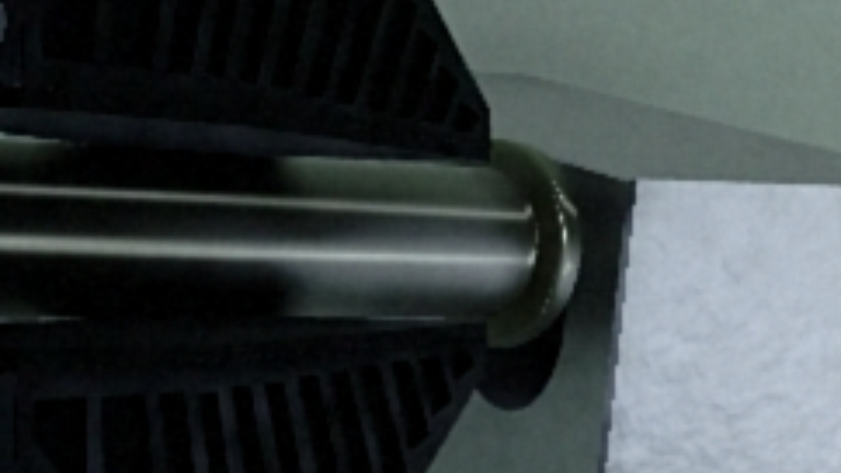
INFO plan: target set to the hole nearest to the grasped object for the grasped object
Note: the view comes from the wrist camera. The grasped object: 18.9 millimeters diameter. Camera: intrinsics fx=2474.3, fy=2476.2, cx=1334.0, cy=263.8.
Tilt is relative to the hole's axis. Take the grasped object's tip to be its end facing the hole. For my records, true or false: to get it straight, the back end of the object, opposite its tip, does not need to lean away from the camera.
False

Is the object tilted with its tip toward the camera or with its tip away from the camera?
It's tilted 11° with its tip away from the camera.

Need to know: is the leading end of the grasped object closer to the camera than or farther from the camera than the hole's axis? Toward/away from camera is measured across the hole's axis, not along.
closer
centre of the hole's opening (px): (508, 307)
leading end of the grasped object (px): (512, 243)
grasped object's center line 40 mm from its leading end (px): (101, 231)
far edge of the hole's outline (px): (455, 306)
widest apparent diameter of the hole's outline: 207 px
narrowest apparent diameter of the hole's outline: 109 px
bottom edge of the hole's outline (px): (508, 411)
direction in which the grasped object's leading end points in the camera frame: [0.51, 0.01, 0.86]
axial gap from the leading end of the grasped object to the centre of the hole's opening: 0.005 m
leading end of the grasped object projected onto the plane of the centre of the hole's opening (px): (559, 243)
